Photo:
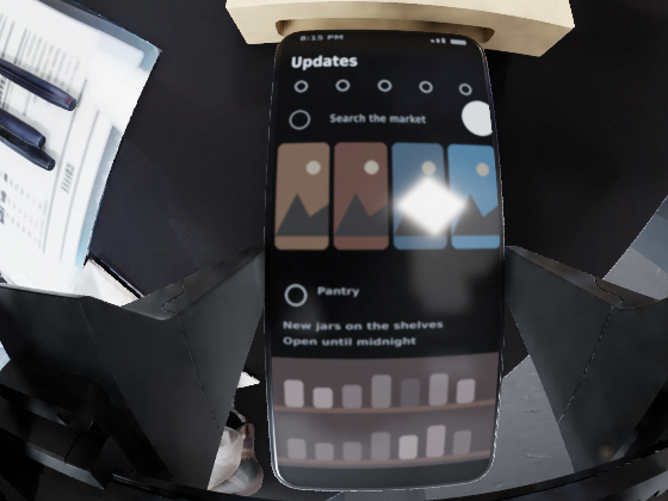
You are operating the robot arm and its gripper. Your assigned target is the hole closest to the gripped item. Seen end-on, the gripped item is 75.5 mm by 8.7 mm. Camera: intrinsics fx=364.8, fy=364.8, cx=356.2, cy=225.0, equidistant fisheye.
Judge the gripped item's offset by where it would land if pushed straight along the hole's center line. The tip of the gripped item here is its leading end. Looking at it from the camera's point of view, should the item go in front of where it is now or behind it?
front

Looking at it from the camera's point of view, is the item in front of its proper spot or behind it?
behind

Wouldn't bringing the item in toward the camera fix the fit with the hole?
Yes

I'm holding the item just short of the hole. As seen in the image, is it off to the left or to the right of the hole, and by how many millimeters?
To the left, 1.9 mm

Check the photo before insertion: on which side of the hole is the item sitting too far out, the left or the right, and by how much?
The left, 1.9 mm

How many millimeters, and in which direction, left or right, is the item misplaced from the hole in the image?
1.9 mm, left

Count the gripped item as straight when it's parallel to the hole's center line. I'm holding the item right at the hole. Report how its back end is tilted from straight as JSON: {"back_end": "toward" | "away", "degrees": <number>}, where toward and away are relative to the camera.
{"back_end": "toward", "degrees": 7.2}

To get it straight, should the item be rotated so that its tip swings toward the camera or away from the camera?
Toward the camera

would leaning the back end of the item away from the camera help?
yes
